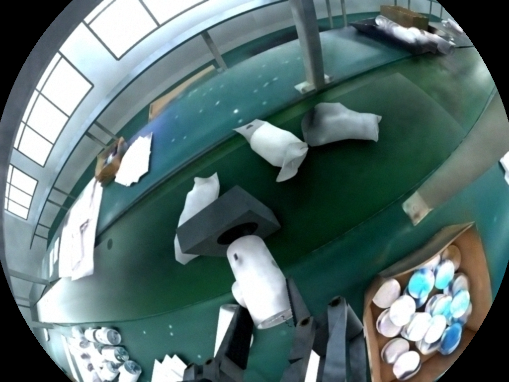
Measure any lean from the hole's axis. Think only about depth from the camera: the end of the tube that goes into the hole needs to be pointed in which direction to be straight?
Toward the camera

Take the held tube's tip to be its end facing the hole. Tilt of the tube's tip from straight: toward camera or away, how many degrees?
Away, 23°

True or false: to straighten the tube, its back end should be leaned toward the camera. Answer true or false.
false
